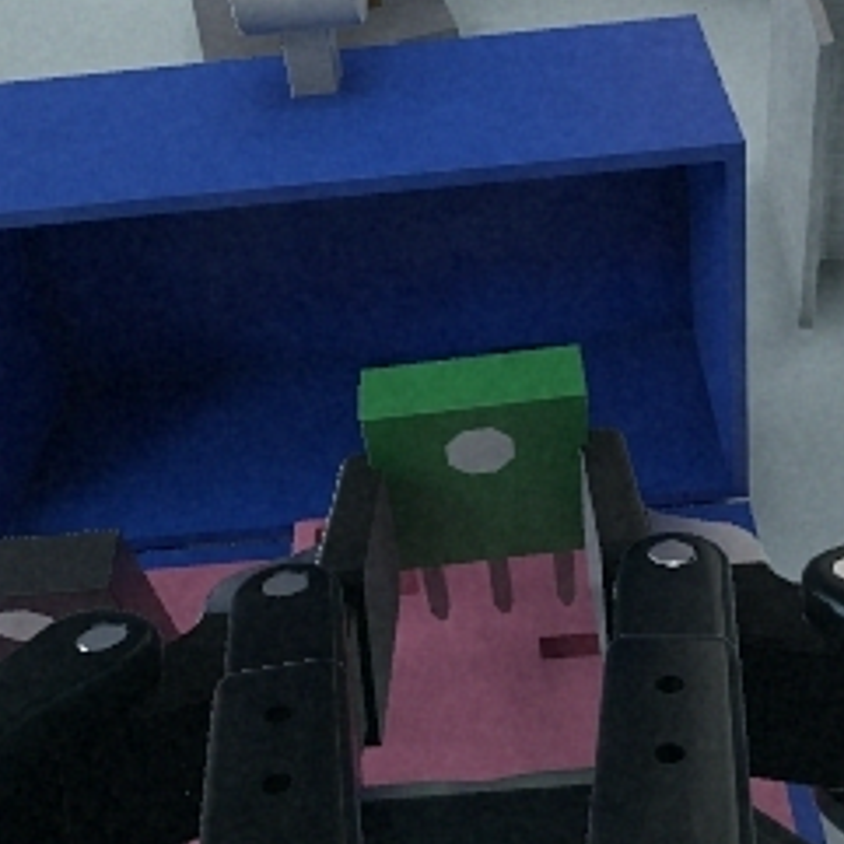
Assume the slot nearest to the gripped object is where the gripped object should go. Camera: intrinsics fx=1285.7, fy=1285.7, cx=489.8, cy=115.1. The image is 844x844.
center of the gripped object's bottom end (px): (505, 610)
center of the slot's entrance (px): (616, 642)
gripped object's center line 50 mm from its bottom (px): (474, 401)
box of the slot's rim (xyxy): [540, 625, 693, 660]
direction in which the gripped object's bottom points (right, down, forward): [0.09, 0.80, 0.60]
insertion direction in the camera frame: [0.10, 0.79, 0.60]
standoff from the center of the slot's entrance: 8 mm
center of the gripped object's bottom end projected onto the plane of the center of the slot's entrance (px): (509, 638)
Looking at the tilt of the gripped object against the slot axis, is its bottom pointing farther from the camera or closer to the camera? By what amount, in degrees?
closer, 1 degree
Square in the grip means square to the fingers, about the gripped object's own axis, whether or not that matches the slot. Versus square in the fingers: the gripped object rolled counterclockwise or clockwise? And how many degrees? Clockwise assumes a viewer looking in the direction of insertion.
counterclockwise, 2 degrees
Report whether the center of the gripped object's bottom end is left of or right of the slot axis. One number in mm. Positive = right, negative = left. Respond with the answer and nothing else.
-17
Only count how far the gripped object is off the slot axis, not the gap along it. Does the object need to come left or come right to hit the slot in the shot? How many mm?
Right, 17 mm
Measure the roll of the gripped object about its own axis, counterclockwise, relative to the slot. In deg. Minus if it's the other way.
3
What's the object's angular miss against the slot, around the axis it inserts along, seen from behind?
3 degrees counterclockwise
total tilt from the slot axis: 1 degree
